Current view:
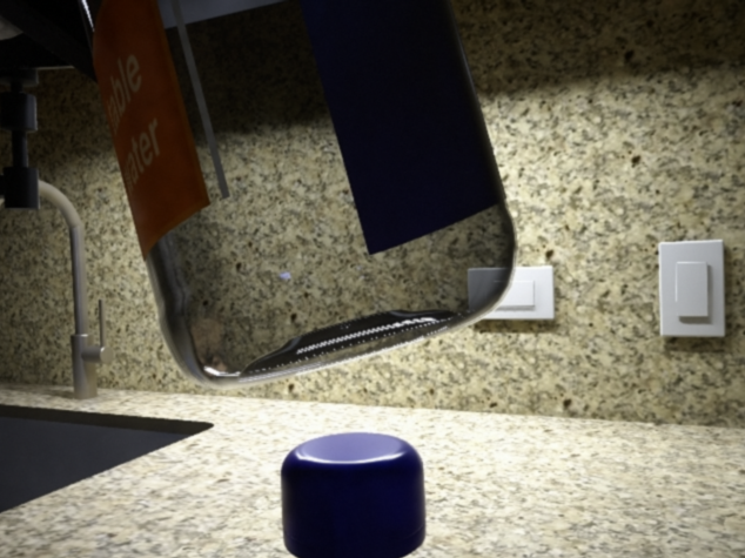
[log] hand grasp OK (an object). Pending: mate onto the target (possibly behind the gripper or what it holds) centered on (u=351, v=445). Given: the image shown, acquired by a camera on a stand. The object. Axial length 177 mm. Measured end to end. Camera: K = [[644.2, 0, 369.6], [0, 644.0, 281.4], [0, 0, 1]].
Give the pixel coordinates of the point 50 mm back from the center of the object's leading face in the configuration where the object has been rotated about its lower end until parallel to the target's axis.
x=341, y=87
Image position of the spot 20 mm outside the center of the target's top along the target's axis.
x=347, y=353
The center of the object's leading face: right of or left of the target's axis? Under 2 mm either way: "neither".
neither
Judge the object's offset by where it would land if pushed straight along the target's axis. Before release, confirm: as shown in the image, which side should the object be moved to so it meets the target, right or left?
Left
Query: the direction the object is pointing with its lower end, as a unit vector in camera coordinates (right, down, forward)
[0.26, 0.96, -0.05]
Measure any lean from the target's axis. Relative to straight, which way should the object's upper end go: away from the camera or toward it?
Its upper end should go toward the camera.
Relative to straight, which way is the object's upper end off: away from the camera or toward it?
Its upper end is off away from the camera.
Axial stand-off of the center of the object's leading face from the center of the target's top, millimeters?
22 mm
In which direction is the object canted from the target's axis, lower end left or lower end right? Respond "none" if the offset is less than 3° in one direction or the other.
right
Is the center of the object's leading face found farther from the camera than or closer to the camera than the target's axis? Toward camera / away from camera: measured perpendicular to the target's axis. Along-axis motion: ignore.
closer
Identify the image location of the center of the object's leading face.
x=351, y=353
